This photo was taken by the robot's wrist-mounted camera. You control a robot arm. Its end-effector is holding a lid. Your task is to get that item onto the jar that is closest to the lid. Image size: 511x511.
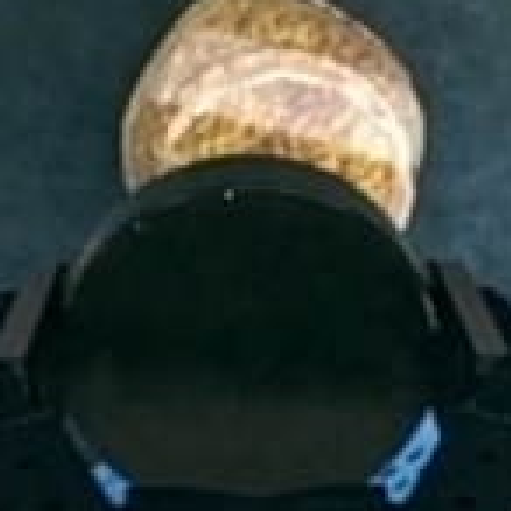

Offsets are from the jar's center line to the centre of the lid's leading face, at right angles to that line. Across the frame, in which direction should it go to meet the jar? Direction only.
right

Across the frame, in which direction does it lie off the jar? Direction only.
left

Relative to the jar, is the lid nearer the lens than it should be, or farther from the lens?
Farther
